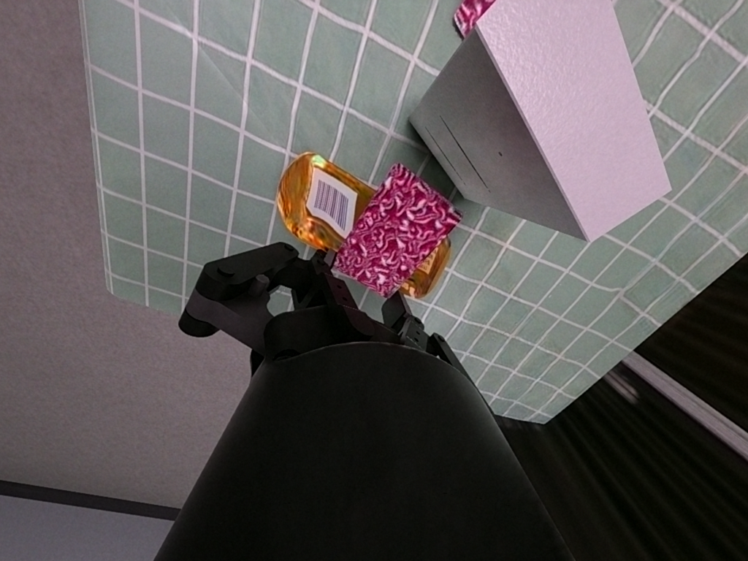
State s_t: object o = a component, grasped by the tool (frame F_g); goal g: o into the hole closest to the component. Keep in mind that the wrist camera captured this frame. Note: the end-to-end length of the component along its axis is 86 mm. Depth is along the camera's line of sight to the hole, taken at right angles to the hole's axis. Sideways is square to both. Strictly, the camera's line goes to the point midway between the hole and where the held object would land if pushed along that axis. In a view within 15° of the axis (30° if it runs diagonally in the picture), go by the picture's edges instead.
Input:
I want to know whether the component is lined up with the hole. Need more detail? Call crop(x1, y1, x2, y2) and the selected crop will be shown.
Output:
crop(220, 40, 540, 360)
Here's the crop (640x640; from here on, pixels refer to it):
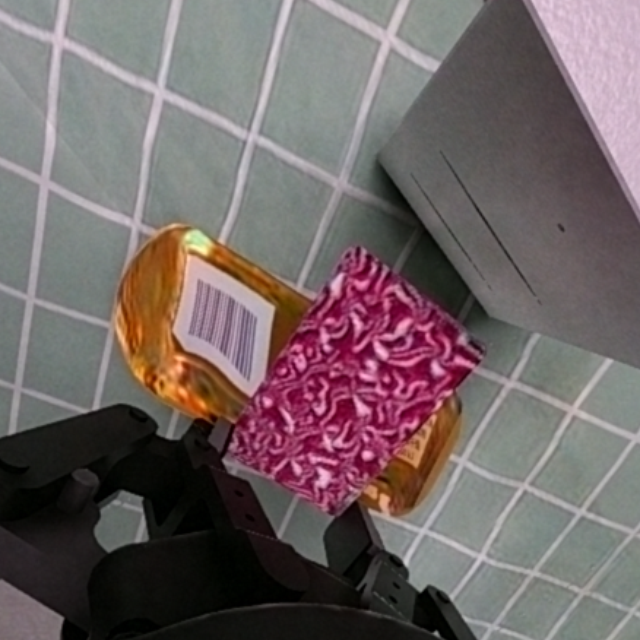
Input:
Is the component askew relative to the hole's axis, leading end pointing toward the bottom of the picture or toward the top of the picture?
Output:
Up
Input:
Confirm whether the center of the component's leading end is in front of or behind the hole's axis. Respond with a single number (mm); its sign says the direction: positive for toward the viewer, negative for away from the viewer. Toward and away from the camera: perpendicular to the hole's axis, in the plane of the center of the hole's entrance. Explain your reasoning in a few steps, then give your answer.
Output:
Leading end at [425, 296], hole at [493, 234]
Gap along the axis ≈ 25.7 mm
Pushed straight in, it lands at [495, 233]
Its miss has a component of 2.1 px toward the viewer
Scale that way ≈ 1.08 px/mm
Offset = 2.1 / 1.08 = 1.9 mm
So: +1.9
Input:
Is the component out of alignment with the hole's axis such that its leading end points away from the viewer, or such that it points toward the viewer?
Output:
Toward
